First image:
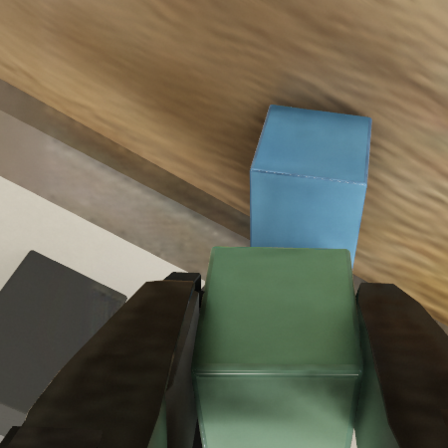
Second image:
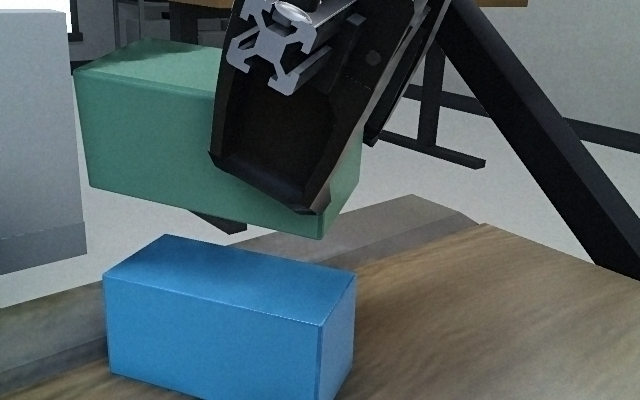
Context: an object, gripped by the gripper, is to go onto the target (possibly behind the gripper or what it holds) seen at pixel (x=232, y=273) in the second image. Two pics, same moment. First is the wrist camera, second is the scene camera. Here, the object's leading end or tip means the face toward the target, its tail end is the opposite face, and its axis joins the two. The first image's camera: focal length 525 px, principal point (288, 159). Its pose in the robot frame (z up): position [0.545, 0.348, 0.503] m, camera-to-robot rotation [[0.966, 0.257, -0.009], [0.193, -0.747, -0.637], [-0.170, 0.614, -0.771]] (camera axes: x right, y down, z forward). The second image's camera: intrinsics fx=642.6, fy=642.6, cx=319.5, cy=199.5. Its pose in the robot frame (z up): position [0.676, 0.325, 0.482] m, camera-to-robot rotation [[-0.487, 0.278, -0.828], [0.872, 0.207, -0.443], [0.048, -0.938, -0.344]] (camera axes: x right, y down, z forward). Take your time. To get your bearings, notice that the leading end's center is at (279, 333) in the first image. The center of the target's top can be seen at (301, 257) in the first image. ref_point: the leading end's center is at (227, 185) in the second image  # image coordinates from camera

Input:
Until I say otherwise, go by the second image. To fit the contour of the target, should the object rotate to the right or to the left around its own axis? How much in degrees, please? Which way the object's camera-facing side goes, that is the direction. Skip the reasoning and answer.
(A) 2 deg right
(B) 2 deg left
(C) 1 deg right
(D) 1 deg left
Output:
B
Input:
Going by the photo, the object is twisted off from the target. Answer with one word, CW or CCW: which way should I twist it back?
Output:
CW
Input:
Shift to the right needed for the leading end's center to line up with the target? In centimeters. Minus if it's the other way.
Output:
0.13
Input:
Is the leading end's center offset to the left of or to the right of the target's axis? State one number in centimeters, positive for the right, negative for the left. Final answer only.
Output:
-0.13
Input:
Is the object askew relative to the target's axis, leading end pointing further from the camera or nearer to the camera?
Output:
further
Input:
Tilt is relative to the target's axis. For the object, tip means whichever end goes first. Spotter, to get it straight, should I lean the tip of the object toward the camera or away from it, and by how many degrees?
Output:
Toward the camera, 10°
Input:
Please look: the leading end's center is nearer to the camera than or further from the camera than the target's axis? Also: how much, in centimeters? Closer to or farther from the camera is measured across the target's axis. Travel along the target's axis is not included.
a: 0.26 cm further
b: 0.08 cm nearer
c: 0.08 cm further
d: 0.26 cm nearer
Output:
a
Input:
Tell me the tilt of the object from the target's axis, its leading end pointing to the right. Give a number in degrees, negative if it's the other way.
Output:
1
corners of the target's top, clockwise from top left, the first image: (247, 167), (369, 184), (343, 328), (249, 312)
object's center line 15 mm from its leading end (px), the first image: (278, 389)
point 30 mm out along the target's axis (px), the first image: (281, 353)
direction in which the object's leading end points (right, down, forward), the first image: [0.01, -0.58, 0.81]
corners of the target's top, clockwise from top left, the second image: (98, 273), (165, 232), (360, 272), (321, 326)
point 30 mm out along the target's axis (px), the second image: (232, 162)
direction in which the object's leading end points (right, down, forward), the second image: [-0.05, 0.86, 0.50]
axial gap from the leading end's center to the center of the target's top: 2.33 cm
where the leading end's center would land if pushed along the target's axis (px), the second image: (227, 268)
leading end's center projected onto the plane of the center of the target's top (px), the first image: (294, 261)
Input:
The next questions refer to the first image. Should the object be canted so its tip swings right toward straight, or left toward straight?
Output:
Right
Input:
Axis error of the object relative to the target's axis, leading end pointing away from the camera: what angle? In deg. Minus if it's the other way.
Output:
4
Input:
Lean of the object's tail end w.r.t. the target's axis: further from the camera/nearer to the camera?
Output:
nearer
